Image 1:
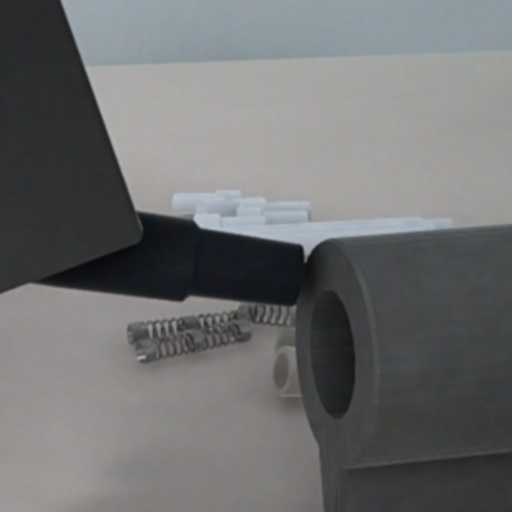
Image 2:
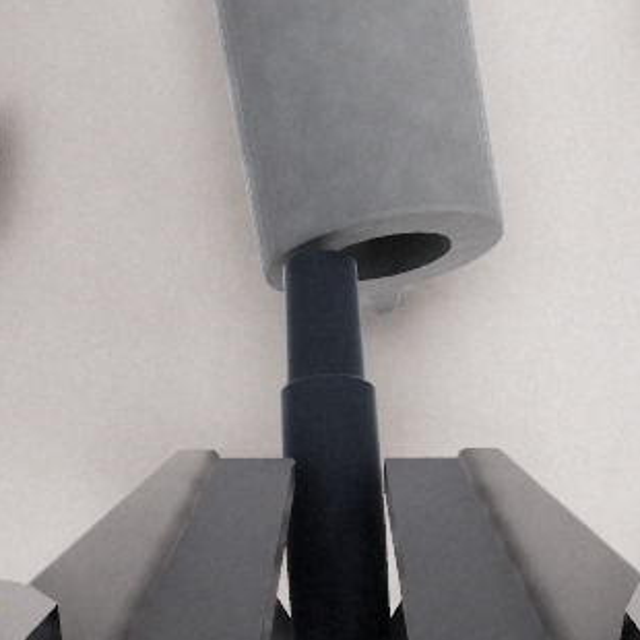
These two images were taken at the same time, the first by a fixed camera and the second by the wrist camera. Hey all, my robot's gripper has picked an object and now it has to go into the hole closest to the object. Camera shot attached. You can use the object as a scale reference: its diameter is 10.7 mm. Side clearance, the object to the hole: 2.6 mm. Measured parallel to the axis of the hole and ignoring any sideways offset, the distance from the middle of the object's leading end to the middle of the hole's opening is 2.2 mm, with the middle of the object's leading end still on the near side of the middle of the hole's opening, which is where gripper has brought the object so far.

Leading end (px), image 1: (295, 275)
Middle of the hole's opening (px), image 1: (331, 354)
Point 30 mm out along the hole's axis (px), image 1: (94, 376)
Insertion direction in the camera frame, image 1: [0.98, -0.10, 0.16]
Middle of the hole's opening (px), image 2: (383, 258)
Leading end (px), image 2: (320, 268)
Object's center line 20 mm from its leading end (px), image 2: (330, 448)
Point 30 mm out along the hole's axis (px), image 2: (427, 516)
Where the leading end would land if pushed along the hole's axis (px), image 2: (316, 247)
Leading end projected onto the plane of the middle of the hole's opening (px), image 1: (312, 274)

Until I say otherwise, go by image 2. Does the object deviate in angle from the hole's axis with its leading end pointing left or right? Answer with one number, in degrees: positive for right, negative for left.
6.0

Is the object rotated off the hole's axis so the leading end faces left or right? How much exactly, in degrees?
6.0° right

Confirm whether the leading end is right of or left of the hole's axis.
Left

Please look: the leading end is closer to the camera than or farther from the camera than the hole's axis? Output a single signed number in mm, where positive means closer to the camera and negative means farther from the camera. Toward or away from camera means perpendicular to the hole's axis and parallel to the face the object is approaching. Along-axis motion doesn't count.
8.7

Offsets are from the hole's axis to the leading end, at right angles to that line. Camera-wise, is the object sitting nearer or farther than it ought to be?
nearer

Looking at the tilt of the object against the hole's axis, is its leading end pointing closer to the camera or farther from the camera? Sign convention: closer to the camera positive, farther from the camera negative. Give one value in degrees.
-11.4

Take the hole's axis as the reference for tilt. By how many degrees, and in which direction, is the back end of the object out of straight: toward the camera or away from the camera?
11.4°, toward the camera

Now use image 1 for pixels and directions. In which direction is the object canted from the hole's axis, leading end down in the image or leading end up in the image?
Down

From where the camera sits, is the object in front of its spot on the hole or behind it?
behind
